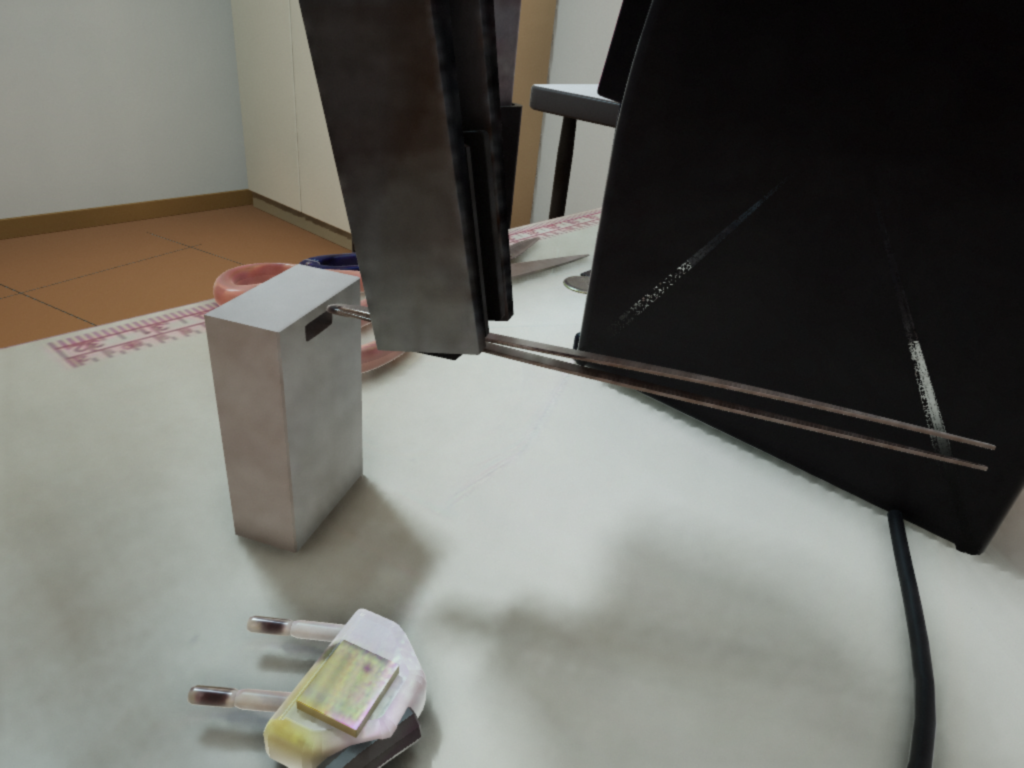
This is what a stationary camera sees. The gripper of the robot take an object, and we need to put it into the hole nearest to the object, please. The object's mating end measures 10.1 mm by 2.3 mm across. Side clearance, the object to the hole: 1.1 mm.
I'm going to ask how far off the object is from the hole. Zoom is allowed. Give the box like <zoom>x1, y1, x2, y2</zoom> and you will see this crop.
<zoom>280, 260, 390, 370</zoom>
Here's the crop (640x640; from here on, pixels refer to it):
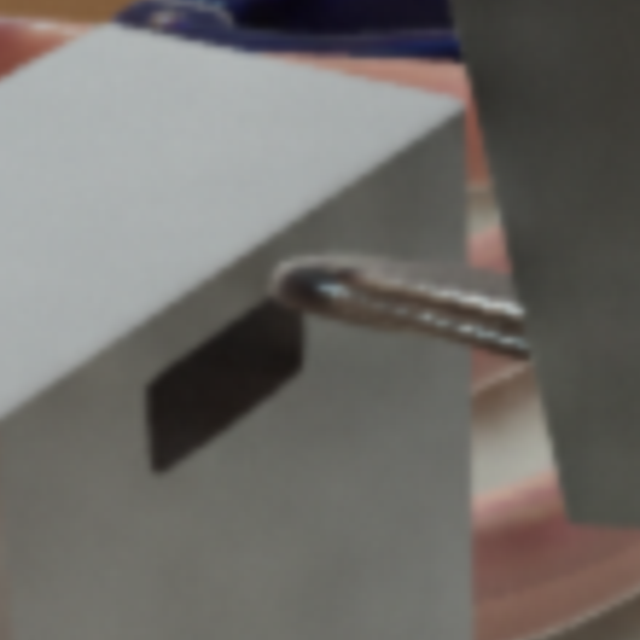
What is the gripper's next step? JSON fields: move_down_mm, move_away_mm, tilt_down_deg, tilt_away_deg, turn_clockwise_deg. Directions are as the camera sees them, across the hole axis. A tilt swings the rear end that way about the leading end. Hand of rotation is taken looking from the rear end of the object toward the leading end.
{"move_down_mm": 4.9, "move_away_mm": 2.3, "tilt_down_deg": 0, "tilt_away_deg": -1, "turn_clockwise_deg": -19}
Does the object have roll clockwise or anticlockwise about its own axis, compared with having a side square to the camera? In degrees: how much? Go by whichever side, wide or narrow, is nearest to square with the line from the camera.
Anticlockwise, 9°
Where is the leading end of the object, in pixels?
[287, 268]
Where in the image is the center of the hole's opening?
[228, 376]
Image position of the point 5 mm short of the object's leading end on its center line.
[399, 293]
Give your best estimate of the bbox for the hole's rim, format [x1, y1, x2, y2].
[145, 273, 306, 484]
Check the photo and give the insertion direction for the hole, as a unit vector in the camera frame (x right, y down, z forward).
[-0.95, -0.23, 0.19]
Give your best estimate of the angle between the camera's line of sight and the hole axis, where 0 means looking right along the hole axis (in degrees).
62°
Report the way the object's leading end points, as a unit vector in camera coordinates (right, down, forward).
[-0.96, -0.23, 0.18]
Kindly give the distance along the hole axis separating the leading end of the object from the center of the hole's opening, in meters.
0.0028 m
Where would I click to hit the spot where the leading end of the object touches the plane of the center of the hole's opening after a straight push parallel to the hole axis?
[226, 254]
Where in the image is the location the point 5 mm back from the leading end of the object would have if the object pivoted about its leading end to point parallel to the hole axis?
[398, 293]
